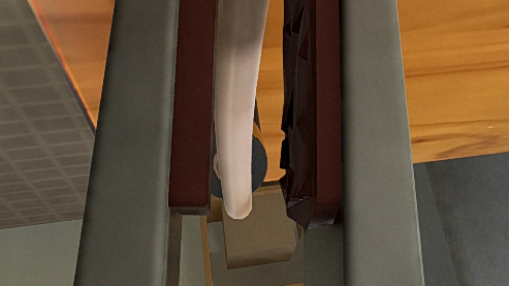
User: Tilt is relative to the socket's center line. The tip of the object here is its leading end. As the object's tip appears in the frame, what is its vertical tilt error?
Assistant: Tip tilted down
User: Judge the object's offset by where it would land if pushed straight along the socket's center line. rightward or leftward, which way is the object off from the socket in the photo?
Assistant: rightward
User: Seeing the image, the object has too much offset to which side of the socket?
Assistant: The right
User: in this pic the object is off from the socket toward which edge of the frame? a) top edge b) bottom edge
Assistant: b
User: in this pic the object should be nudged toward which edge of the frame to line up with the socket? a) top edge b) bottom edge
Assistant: a
